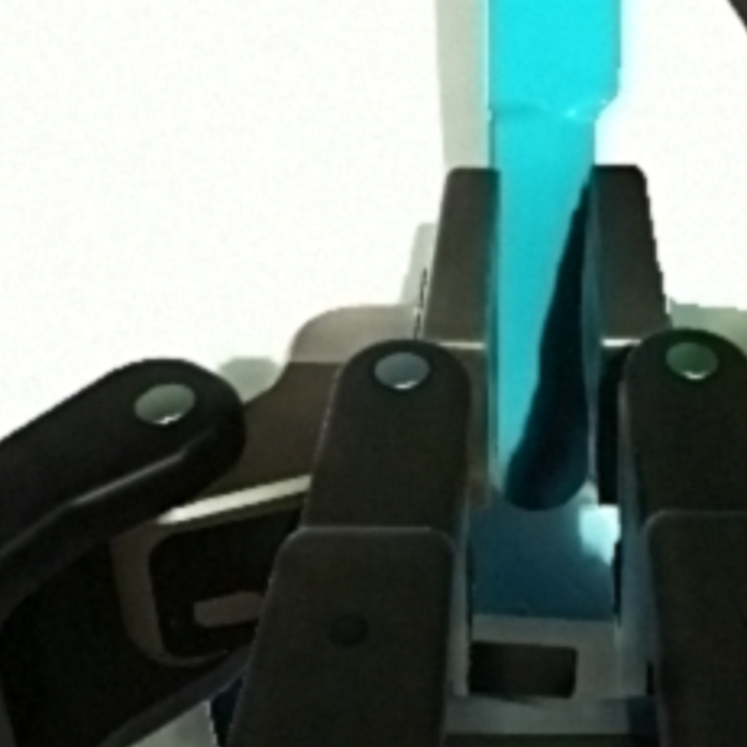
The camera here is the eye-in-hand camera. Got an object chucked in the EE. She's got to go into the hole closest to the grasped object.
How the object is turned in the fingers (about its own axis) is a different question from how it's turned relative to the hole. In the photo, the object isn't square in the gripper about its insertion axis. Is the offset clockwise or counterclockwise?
Counterclockwise
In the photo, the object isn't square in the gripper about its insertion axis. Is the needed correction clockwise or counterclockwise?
Clockwise
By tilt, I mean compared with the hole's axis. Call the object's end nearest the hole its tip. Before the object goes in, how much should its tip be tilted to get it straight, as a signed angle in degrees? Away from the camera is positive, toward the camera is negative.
+4°
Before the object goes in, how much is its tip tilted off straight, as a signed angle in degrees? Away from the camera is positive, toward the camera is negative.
-4°
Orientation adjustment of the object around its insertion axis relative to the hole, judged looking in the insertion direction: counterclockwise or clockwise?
clockwise
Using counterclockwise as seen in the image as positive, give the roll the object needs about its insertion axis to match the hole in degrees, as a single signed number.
-11
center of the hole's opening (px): (509, 668)
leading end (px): (539, 506)
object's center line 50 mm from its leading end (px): (541, 149)
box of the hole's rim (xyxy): [438, 638, 578, 698]
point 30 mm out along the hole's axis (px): (508, 491)
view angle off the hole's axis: 44°
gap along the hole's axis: 2.71 cm
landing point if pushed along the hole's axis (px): (539, 664)
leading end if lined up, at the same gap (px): (508, 509)
